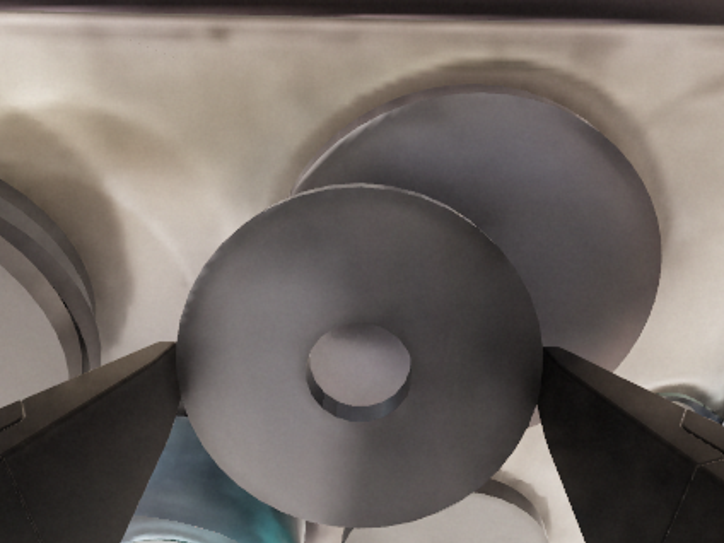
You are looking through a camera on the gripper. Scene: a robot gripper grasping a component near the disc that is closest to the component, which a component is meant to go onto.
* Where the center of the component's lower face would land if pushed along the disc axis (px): (363, 293)

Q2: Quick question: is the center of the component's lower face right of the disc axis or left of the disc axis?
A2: Left
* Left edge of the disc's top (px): (269, 315)

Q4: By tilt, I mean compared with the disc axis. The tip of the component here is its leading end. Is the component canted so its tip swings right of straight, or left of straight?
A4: Left

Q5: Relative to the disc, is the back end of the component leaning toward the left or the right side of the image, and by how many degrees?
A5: Toward the right side, 1.9 degrees
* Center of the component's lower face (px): (360, 360)
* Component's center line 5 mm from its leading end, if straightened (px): (359, 374)
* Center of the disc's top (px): (460, 297)
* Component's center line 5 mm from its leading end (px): (359, 369)

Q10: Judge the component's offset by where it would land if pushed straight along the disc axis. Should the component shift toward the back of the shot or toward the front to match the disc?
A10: Toward the back

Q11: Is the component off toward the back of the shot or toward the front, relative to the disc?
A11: Toward the front

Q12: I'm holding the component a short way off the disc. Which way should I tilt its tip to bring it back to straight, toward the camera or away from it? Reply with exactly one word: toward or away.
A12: toward

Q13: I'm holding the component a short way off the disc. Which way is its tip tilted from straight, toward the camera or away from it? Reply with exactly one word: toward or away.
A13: away
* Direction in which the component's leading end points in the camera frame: [0.00, -0.31, 0.95]
